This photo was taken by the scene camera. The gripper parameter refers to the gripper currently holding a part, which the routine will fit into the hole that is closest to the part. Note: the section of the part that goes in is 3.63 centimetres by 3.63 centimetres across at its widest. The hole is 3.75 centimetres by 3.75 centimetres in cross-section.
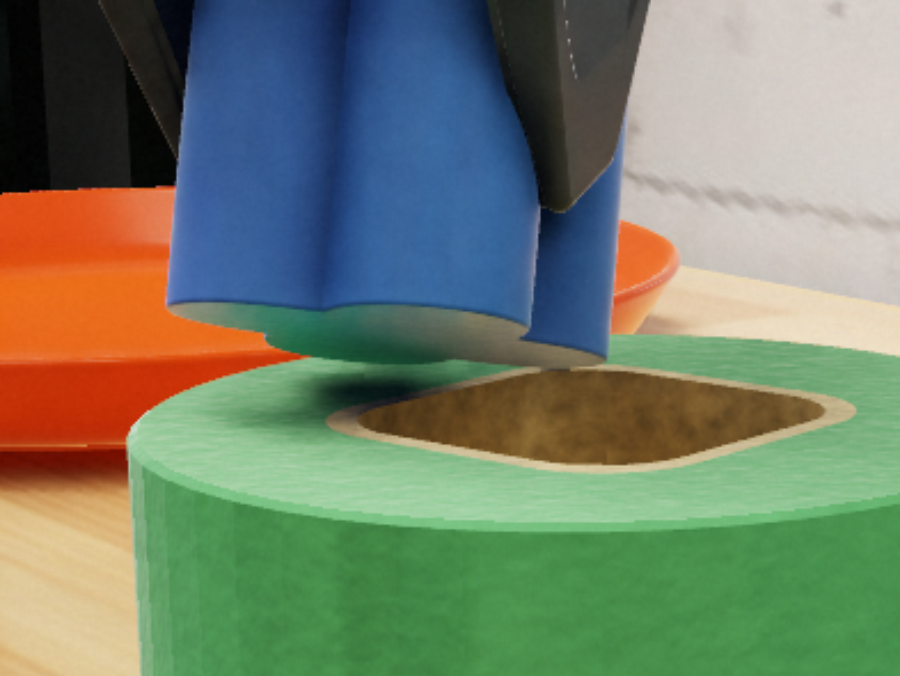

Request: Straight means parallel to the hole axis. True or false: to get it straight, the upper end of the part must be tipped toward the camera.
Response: True
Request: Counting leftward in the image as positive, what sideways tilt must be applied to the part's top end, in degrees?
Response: 6°
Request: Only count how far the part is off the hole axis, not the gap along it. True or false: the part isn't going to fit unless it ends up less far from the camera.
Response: True
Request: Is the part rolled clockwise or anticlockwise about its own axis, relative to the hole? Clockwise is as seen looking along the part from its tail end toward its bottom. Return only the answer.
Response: anticlockwise
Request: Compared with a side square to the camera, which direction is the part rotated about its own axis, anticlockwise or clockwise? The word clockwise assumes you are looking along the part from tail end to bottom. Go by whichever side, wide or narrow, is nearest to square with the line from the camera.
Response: clockwise
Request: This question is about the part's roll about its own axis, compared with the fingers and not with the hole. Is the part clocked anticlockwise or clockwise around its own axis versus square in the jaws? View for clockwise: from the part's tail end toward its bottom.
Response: anticlockwise
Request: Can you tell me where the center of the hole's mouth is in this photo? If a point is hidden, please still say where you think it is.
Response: (593, 414)
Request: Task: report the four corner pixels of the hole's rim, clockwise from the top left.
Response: (316, 421), (573, 362), (864, 406), (617, 475)
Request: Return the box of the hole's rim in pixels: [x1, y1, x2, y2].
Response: [316, 362, 864, 475]
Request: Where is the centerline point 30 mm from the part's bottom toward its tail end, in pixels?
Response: (417, 33)
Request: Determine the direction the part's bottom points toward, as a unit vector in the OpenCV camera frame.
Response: [-0.08, 0.99, -0.08]
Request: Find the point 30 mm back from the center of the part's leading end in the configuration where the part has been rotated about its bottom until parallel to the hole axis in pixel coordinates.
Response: (381, 22)
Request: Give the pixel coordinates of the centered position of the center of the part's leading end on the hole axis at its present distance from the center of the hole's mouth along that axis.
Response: (592, 342)
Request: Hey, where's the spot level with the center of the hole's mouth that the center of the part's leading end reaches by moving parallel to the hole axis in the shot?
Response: (393, 408)
